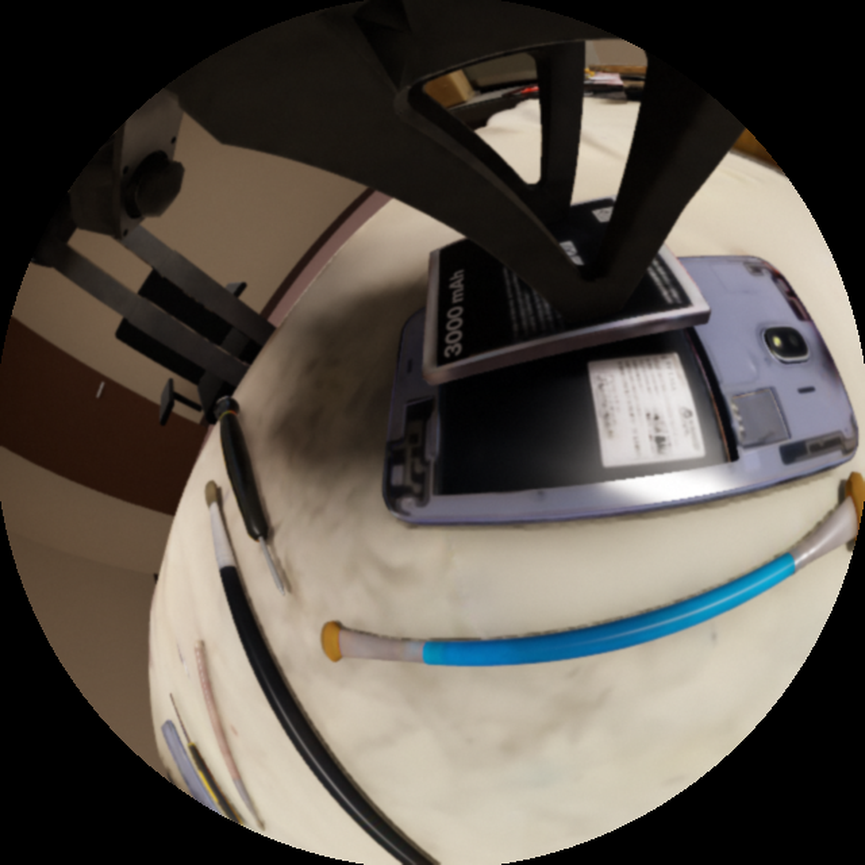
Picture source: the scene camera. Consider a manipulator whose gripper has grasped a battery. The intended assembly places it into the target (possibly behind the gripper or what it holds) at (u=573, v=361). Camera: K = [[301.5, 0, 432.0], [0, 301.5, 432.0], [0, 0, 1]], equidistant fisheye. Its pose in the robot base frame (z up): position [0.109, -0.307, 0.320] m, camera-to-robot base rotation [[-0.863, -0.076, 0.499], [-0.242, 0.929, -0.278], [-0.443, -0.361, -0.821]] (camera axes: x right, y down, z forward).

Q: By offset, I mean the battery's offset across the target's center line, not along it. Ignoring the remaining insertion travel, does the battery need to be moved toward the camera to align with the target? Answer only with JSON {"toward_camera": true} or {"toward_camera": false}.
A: {"toward_camera": true}
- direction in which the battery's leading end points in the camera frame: [0.50, 0.35, 0.79]
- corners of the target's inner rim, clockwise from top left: (442, 308), (660, 266), (741, 461), (432, 496)
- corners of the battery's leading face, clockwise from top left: (435, 260), (621, 204), (709, 324), (430, 387)
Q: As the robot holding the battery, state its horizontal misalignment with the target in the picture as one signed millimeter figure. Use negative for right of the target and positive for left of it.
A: +3.4 mm
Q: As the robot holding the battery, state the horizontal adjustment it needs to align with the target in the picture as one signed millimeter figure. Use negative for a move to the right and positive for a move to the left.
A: -3.4 mm
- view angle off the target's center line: 34.2°
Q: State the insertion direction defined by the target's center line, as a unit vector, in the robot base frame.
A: [0.00, 0.00, -1.00]
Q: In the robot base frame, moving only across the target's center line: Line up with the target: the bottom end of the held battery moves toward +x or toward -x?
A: -x
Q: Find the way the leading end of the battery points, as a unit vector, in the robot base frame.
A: [-0.06, -0.01, -1.00]
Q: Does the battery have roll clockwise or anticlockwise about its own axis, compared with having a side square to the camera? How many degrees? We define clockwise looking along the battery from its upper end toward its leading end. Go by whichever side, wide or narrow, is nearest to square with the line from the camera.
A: anticlockwise, 1.0°
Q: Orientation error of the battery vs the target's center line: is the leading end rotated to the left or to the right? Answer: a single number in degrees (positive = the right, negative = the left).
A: 3.6
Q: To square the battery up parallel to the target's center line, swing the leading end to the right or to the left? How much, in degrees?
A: left, 3.6°
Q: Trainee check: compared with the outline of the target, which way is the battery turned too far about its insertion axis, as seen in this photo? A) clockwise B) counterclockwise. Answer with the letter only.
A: B
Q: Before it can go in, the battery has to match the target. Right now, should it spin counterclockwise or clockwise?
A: clockwise
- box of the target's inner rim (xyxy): [432, 266, 741, 496]
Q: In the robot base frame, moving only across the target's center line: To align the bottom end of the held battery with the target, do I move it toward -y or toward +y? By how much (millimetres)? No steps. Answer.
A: +y, 28.5 mm
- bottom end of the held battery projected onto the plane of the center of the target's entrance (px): (549, 289)
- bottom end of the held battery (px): (545, 273)
